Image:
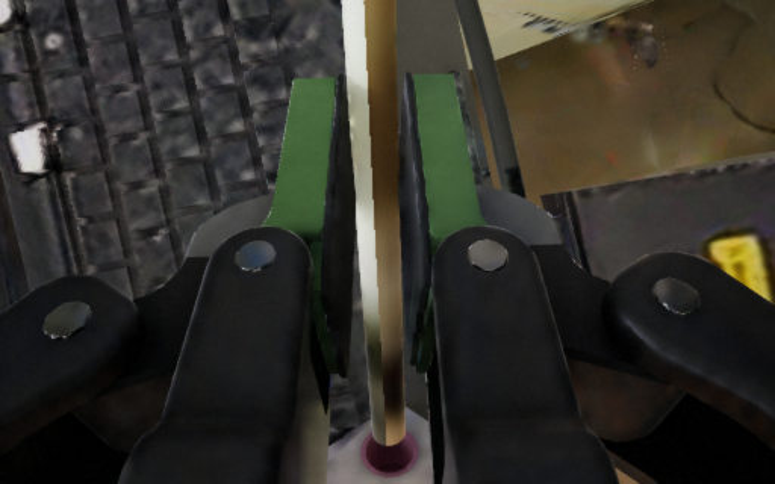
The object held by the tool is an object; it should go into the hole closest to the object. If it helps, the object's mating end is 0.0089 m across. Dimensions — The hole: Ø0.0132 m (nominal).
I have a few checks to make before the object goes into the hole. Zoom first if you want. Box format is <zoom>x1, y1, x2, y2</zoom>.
<zoom>280, 274, 490, 484</zoom>
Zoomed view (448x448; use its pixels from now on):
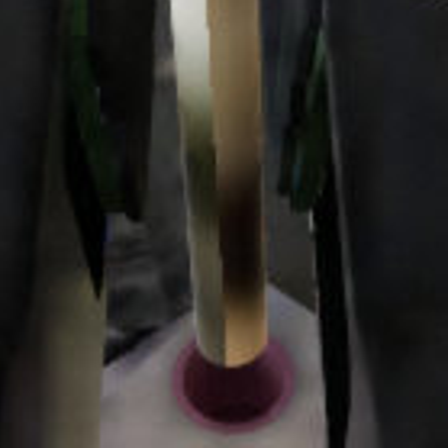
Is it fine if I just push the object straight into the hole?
Yes. It's lined up and straight, so guide it straight in.
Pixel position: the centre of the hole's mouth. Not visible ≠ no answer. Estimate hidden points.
(233, 377)
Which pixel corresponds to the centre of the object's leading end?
(231, 336)
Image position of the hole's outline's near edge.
(236, 424)
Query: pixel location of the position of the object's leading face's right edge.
(267, 334)
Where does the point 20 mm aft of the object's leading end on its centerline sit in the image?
(226, 219)
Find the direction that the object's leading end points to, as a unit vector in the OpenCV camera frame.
[0.03, 0.87, 0.50]
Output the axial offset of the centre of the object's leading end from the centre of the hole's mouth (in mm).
7.8 mm
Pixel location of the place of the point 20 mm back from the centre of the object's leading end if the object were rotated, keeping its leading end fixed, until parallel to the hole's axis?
(224, 222)
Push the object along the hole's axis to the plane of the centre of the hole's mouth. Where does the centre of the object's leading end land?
(234, 376)
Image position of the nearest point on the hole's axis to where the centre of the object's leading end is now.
(230, 337)
